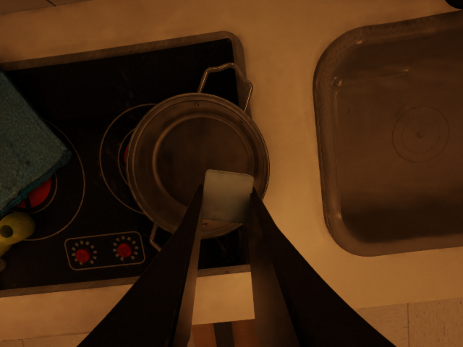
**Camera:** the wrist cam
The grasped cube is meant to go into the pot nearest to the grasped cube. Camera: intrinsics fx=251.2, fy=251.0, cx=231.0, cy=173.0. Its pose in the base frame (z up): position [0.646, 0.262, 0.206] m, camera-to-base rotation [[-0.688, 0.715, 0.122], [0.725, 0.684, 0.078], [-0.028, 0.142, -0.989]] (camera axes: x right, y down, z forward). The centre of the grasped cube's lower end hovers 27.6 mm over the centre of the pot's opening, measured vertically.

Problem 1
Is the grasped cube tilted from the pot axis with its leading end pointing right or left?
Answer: left
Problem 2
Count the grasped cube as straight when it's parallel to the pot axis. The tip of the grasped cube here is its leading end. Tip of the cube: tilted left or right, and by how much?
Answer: Left by 5°
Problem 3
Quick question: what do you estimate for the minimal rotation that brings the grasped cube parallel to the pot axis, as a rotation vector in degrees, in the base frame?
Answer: [1, 7, 0]
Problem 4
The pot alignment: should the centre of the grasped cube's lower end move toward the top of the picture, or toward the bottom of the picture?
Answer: up
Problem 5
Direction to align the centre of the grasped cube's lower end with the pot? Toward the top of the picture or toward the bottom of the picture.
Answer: up
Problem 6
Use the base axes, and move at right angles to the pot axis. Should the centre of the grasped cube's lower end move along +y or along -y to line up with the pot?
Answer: -y
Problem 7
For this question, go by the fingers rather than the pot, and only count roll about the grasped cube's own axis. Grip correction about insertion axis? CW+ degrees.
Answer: -5°
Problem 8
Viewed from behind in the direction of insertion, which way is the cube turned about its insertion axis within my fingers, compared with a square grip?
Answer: Clockwise
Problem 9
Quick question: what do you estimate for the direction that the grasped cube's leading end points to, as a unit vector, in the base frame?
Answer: [0.13, -0.01, -0.99]
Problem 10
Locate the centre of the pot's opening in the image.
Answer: (197, 169)
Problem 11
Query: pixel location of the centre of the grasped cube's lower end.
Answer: (225, 191)
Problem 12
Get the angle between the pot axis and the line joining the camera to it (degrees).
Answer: 12
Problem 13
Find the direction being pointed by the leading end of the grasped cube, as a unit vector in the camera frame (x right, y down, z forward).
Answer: [-0.07, -0.06, 1.00]
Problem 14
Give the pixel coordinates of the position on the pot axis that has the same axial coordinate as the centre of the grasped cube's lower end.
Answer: (189, 175)
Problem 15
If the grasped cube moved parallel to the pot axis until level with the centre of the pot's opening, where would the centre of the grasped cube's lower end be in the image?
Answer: (227, 183)
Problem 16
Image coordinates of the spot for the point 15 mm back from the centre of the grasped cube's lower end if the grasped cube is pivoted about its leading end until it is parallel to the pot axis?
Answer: (223, 197)
